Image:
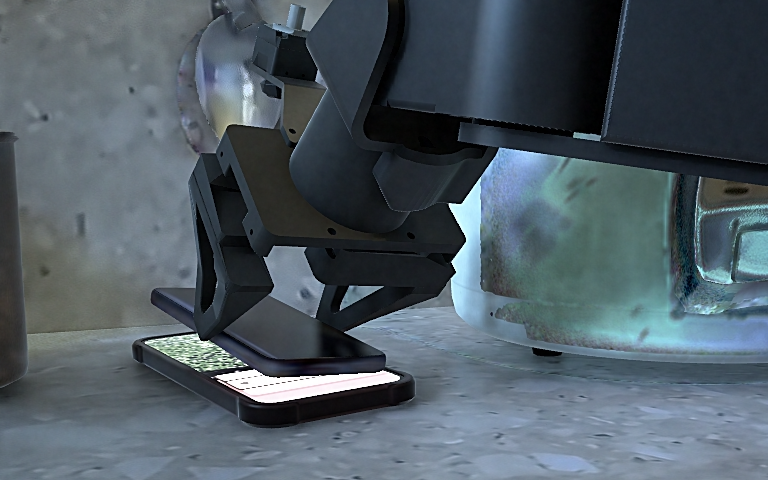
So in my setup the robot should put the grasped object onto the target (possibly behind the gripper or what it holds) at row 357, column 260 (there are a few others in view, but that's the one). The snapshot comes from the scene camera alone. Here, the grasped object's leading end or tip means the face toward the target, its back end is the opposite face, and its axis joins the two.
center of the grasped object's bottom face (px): [258, 335]
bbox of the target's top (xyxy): [124, 323, 426, 406]
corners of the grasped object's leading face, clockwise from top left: [146, 302], [253, 302], [389, 373], [266, 380]
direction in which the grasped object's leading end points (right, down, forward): [-0.13, 0.98, 0.13]
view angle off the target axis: 78 degrees
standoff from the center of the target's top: 11.3 mm
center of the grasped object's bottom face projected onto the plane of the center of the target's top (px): [259, 357]
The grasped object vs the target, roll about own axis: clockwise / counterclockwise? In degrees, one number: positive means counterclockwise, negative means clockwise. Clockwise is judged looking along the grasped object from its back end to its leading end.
2
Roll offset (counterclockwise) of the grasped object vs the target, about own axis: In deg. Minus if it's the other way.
2
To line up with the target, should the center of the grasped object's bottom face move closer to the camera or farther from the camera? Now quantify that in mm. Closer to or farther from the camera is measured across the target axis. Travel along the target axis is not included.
Can't tell exactly from this view: somewhere between 3.0 mm closer and 7.0 mm farther. A closer look or another angle would help.
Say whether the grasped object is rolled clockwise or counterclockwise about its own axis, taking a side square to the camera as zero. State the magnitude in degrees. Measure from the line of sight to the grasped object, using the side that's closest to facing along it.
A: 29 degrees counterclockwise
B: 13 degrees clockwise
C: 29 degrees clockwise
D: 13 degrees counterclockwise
A
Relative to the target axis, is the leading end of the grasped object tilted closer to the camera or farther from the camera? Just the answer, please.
farther
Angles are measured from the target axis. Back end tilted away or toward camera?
toward
